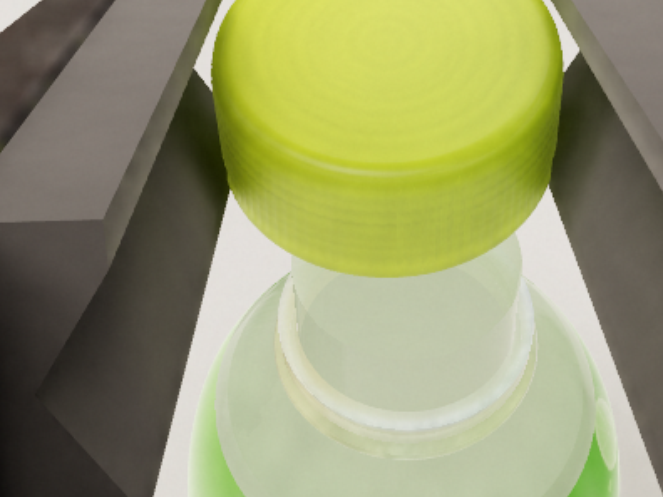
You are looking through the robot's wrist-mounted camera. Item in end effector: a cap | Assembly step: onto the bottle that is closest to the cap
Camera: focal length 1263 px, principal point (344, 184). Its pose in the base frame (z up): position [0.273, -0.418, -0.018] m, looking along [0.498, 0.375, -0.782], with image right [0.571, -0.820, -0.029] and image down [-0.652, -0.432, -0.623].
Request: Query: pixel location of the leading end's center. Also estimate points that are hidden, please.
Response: (388, 139)

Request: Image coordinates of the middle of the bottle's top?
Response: (406, 259)

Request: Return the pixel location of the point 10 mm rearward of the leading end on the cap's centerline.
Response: (386, 65)

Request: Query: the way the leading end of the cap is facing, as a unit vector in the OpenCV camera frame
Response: [0.04, 0.61, 0.79]

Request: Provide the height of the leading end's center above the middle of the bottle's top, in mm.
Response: 26.7

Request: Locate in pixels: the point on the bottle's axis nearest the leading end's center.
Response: (408, 96)

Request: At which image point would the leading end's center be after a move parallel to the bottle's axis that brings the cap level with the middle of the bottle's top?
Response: (388, 300)

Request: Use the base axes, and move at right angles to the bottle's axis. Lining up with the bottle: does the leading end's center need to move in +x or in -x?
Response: +x

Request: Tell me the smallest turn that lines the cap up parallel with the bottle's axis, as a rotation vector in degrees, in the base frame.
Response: [0, 1, 0]

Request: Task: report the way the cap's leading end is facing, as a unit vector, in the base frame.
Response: [0.02, -0.01, -1.00]

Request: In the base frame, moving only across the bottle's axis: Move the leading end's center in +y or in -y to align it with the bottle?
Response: +y

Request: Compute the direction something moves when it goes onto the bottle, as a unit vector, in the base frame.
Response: [0.00, 0.00, -1.00]

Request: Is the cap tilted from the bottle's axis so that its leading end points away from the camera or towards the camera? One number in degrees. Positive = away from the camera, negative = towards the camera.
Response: 0.7

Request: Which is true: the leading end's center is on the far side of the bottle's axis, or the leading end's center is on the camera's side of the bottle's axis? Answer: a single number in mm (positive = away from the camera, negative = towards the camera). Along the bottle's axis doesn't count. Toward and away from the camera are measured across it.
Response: -5.4
